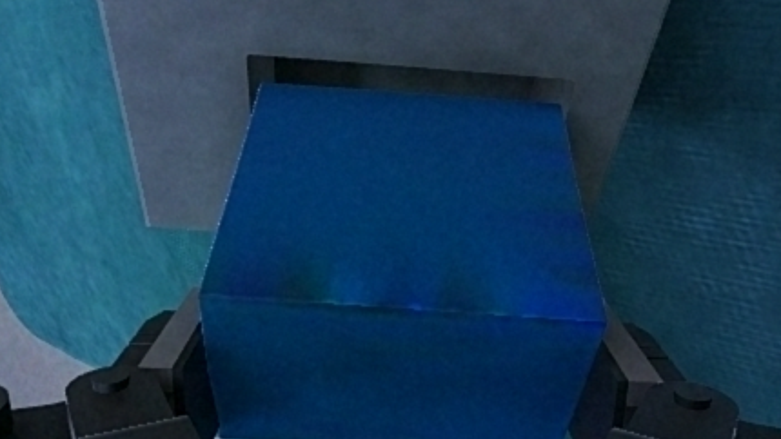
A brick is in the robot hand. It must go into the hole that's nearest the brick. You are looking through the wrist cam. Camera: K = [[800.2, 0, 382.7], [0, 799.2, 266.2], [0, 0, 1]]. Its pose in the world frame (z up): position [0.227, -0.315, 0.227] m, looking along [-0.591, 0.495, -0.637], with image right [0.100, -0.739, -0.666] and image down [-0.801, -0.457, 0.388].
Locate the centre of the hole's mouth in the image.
[403, 148]

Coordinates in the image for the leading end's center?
[404, 165]

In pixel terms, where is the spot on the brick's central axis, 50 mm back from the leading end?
[401, 331]

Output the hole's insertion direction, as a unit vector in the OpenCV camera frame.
[0.04, -0.74, 0.67]

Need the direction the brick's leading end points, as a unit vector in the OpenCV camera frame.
[0.03, -0.69, 0.72]

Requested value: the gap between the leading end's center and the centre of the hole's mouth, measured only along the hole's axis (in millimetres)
2.8 mm

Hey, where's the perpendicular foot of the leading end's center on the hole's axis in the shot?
[403, 156]

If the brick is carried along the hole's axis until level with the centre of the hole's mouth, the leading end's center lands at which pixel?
[405, 157]

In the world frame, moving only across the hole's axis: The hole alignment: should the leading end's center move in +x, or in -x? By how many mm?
+x, 2.5 mm

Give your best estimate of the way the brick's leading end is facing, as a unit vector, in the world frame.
[0.13, 0.65, -0.75]

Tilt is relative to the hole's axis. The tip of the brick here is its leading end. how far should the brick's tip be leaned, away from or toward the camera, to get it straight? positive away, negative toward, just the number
-4°

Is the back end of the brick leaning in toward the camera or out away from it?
toward

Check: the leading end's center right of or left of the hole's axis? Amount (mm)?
right, 0.3 mm

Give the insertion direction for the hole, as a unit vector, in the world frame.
[0.20, 0.64, -0.74]

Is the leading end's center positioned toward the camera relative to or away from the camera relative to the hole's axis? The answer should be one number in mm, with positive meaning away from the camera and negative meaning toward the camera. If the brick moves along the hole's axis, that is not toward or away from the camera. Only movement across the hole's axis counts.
2.6
